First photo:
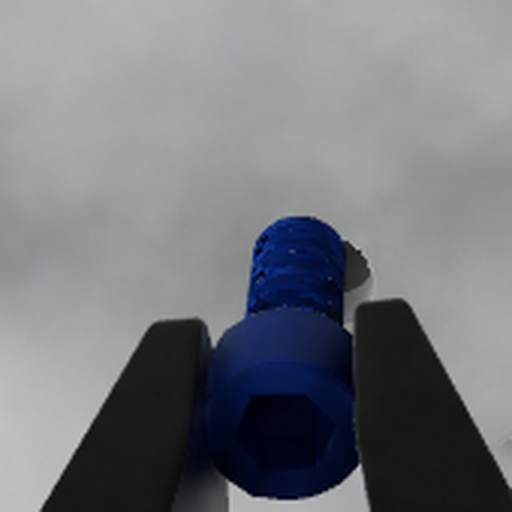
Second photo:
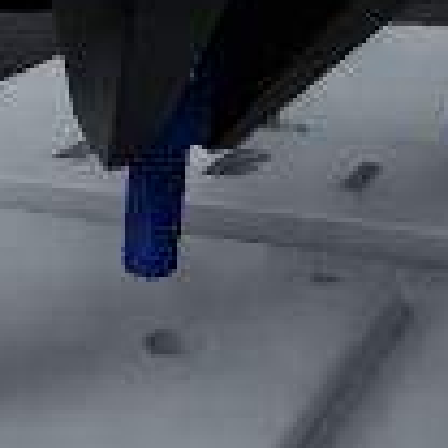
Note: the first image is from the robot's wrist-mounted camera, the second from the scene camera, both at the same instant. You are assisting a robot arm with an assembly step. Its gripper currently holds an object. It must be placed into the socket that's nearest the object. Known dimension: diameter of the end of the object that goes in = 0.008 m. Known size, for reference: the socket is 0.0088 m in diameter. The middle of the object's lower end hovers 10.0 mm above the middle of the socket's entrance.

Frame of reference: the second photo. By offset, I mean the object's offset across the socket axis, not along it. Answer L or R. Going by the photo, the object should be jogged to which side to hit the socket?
R
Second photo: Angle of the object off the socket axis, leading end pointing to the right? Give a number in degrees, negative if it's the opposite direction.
-6
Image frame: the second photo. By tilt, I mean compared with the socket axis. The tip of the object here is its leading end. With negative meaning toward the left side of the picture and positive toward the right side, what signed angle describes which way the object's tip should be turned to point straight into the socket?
+6°
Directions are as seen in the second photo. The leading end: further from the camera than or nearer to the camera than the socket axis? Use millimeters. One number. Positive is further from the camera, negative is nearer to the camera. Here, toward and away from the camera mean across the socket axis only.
+5.2
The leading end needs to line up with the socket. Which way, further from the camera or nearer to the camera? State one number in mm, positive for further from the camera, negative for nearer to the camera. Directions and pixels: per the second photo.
-5.2
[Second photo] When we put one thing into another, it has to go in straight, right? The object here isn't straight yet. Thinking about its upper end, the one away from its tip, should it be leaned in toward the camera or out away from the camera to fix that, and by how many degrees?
Out away from the camera, 7 degrees.
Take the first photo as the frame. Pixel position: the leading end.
(299, 253)
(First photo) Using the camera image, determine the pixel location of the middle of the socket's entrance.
(324, 282)
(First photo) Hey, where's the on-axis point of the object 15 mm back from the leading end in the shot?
(292, 341)
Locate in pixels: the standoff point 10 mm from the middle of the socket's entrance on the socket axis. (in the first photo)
(314, 320)
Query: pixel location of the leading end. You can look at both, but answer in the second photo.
(149, 264)
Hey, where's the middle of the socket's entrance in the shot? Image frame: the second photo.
(175, 341)
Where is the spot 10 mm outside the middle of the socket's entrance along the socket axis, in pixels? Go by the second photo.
(174, 278)
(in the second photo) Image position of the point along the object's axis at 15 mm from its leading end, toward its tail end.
(157, 167)
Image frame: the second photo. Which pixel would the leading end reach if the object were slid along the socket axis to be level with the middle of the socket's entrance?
(151, 326)
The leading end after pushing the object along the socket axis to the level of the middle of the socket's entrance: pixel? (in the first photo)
(310, 219)
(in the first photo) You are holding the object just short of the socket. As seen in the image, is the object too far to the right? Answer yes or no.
No
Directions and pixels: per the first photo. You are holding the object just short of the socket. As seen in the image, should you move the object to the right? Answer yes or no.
Yes
